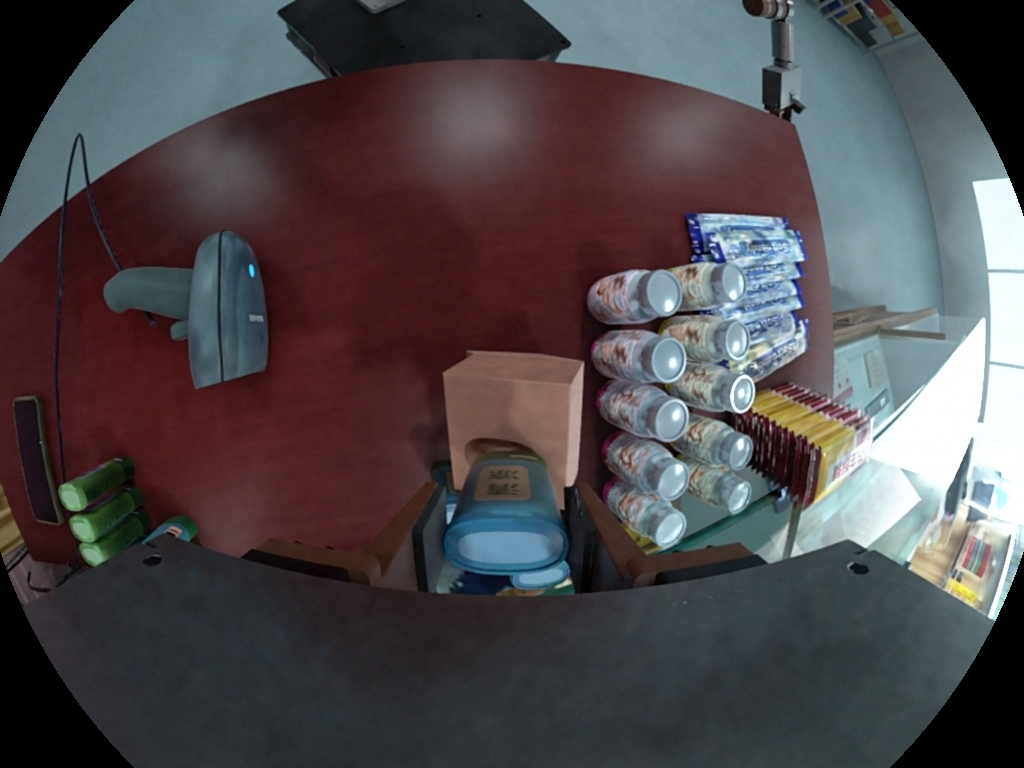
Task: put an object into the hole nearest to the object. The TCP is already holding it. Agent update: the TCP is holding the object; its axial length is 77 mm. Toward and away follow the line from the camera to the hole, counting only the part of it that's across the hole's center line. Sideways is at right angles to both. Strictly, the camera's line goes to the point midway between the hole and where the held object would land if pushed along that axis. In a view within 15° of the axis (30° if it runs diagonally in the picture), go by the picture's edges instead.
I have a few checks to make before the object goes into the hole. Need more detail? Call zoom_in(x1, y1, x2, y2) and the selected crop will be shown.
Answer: zoom_in(340, 350, 650, 660)
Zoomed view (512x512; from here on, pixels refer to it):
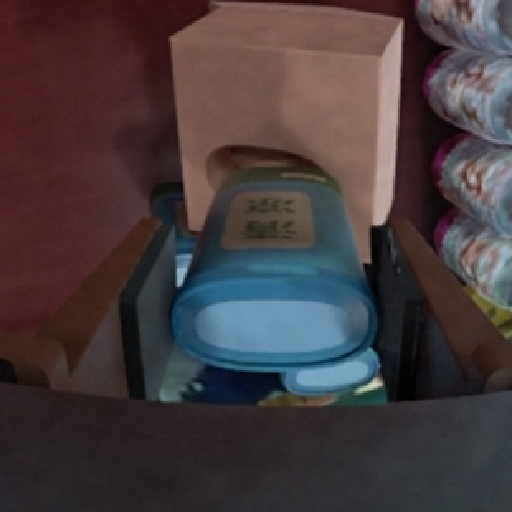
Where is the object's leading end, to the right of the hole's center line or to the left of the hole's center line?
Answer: Right
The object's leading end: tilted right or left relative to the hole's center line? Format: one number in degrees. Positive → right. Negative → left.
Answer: -9
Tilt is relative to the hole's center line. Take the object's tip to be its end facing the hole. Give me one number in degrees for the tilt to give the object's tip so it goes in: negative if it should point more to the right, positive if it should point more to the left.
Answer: -9°
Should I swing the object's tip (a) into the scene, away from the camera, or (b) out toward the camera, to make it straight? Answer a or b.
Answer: b
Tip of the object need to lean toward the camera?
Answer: Yes
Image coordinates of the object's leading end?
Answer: (278, 198)
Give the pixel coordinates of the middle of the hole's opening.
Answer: (265, 181)
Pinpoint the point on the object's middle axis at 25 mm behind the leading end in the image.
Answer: (277, 228)
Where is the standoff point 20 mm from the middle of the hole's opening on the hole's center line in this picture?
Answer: (242, 214)
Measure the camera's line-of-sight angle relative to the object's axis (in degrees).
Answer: 19
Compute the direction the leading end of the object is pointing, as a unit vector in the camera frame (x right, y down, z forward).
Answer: [0.00, -0.10, 1.00]
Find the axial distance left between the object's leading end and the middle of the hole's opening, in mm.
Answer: 8
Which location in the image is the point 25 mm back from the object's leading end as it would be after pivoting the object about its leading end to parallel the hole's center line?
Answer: (248, 244)
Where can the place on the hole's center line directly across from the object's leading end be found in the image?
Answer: (257, 192)
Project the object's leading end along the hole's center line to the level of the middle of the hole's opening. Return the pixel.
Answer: (286, 186)
